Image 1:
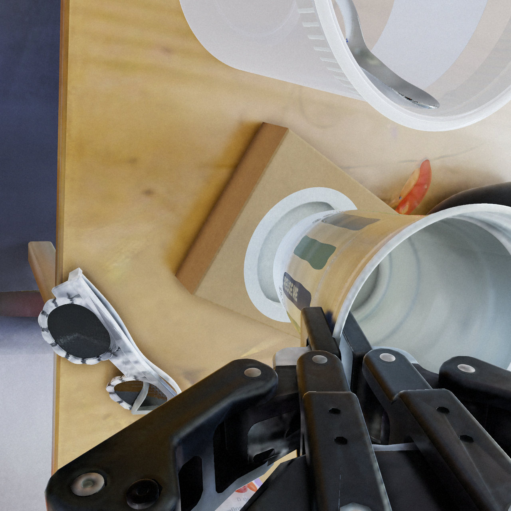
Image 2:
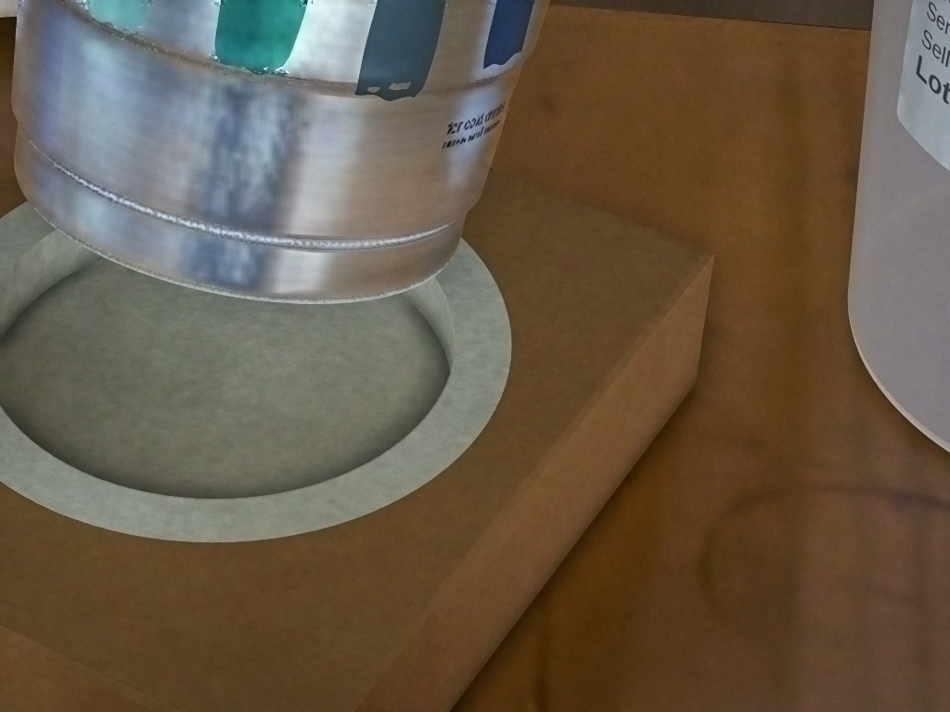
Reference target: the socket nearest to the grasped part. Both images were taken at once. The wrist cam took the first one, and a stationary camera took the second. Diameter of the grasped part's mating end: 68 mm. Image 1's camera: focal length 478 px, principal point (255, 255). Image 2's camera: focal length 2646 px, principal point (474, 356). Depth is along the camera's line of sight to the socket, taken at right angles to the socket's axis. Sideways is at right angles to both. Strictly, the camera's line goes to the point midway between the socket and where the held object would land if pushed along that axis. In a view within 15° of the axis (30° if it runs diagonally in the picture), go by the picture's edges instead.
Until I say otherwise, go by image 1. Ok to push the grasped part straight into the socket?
No. Swing the grasped part's back end 18° to the far side, pivoting on its leading end. Move the grasped part 3.5 mm to the far side. Then guide it straight in.
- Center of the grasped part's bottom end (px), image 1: (327, 267)
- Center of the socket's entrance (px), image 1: (308, 257)
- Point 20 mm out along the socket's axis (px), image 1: (327, 269)
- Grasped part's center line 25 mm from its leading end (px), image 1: (345, 278)
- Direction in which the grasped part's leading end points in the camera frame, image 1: [-0.23, -0.20, 0.95]
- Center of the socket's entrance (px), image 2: (220, 332)
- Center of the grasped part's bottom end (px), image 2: (237, 203)
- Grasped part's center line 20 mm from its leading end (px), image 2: (261, 77)
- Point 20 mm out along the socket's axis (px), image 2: (218, 229)
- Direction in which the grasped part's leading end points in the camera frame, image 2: [-0.21, 0.88, 0.43]
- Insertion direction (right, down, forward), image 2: [-0.05, 0.74, 0.67]
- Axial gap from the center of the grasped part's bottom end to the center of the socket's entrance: 23.1 mm
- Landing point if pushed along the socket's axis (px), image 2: (238, 321)
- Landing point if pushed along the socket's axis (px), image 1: (305, 254)
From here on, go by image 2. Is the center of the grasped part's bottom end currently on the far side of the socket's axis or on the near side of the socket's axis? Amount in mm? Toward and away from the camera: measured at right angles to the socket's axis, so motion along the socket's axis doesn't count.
Far side, 2.3 mm
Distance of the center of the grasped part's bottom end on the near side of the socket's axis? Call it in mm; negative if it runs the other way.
-2.3
